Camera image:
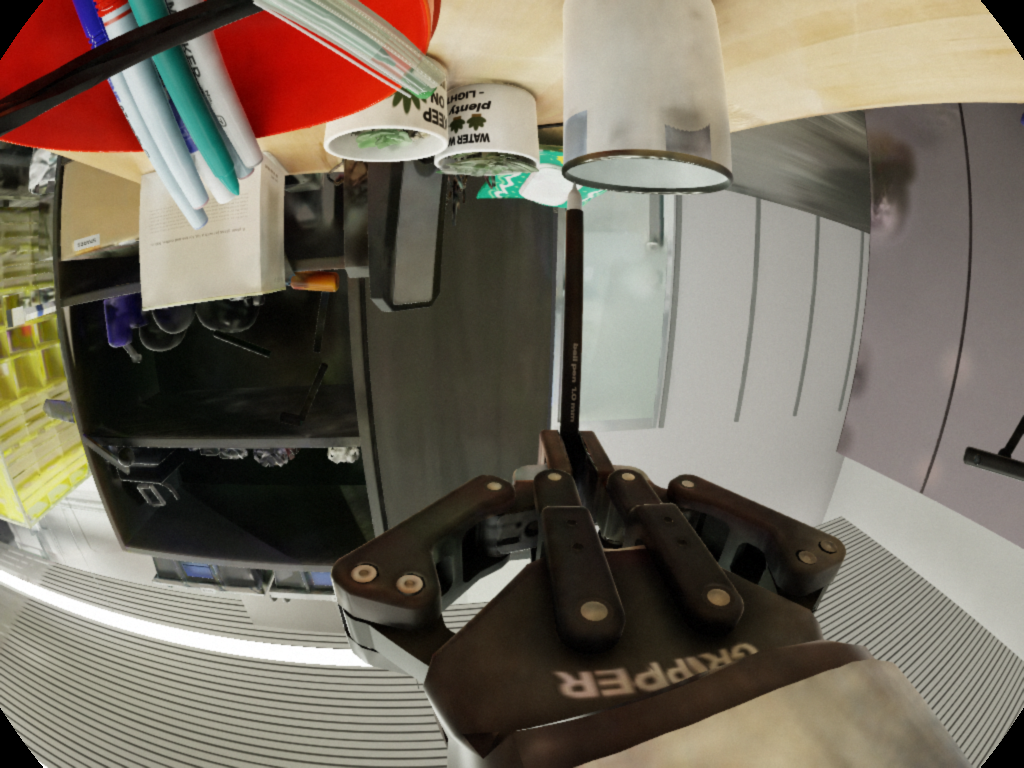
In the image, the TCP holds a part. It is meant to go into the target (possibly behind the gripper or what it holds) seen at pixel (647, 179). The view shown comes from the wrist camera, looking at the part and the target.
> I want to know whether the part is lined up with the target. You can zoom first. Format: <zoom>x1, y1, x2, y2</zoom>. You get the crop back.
<zoom>300, 0, 830, 530</zoom>
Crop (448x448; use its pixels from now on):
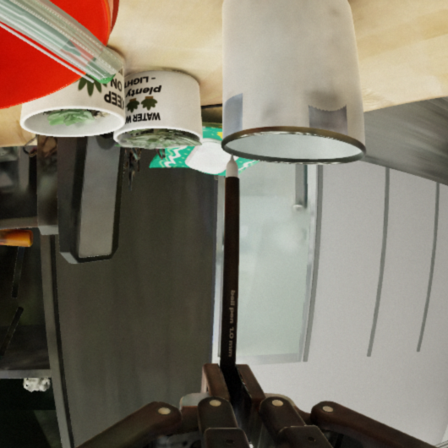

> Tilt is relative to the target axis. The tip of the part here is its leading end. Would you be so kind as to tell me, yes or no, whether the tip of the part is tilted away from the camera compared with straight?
Yes

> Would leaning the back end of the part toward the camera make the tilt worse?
Yes

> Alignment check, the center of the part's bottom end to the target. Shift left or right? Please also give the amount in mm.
Right, 31.4 mm

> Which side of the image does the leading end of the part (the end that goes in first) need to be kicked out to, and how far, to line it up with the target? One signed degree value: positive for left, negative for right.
-2.0°

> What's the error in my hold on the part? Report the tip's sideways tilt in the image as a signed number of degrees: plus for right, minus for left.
-2.0°
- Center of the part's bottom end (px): (232, 153)
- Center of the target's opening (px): (293, 151)
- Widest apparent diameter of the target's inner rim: 137 px
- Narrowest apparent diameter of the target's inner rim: 30 px
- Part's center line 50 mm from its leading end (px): (231, 247)
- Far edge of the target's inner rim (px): (288, 163)
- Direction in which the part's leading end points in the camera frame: [0.04, -1.00, 0.01]
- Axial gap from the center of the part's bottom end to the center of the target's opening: 2.7 mm
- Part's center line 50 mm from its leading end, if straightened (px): (230, 249)
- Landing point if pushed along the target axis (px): (232, 148)
